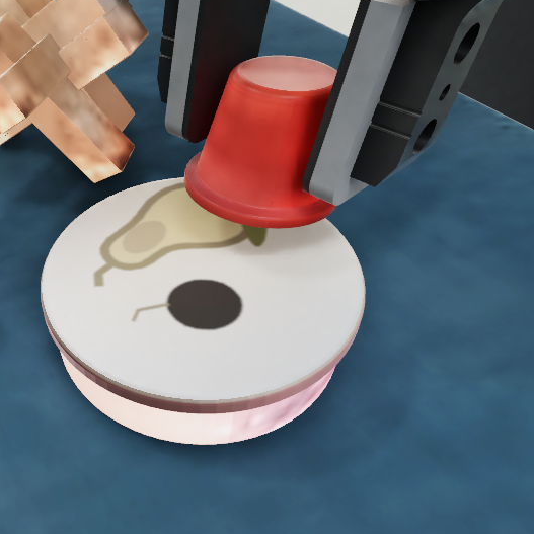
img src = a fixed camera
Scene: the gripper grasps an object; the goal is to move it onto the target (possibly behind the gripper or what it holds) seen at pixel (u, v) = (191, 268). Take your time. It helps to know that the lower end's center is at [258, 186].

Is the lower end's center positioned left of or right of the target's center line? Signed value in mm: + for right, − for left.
+13
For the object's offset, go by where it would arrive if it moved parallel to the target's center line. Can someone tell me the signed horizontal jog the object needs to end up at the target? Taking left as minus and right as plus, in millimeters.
-13 mm
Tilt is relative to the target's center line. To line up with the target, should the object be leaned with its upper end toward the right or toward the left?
Its upper end should be leaned toward the left.
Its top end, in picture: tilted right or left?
right
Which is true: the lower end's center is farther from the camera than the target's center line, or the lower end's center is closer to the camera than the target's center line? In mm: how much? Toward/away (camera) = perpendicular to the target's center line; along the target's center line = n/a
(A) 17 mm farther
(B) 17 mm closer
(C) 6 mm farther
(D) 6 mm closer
A
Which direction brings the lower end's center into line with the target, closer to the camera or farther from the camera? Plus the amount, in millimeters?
17 mm closer
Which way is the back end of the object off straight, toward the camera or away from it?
Away from the camera, by 7°.
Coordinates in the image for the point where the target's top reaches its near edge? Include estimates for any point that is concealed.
[175, 398]
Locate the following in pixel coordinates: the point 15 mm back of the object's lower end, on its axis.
[274, 125]
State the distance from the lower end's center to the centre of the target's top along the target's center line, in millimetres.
11
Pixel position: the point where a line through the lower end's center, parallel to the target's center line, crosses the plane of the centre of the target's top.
[254, 220]
